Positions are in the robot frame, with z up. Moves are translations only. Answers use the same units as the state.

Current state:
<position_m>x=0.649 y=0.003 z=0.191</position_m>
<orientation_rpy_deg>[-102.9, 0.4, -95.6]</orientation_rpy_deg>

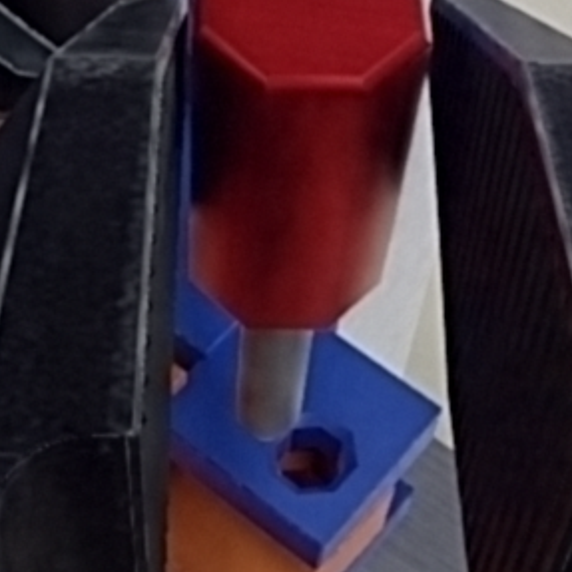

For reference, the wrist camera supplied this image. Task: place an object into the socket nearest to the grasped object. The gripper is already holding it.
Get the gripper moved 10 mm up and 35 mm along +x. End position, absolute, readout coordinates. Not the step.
x=0.684 y=0.003 z=0.201
